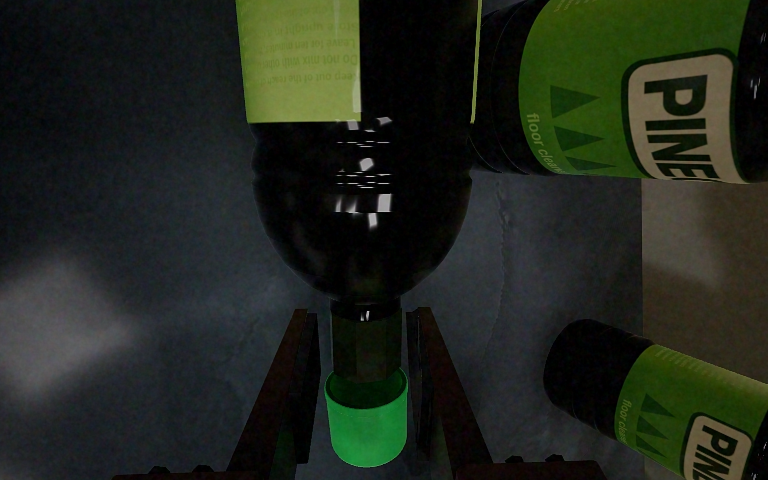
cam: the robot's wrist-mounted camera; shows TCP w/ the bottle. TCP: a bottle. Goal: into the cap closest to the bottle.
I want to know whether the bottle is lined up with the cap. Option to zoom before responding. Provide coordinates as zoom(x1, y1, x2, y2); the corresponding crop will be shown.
zoom(180, 80, 520, 420)
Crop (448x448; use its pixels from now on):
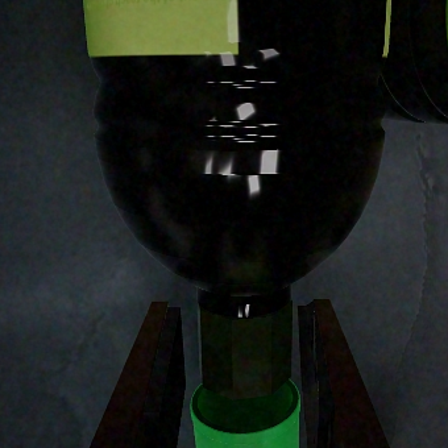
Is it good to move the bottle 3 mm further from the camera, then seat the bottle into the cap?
Yes. It's already straight, so go ahead.
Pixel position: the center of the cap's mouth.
(245, 397)
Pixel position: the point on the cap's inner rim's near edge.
(246, 429)
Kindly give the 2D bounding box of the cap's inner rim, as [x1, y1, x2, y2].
[197, 371, 292, 429]
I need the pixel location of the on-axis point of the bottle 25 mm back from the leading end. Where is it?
(243, 284)
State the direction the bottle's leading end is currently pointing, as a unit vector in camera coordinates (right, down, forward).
[0.00, 0.97, 0.26]
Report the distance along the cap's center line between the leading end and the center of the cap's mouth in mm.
10 mm
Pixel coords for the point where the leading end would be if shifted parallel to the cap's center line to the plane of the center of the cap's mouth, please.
(246, 405)
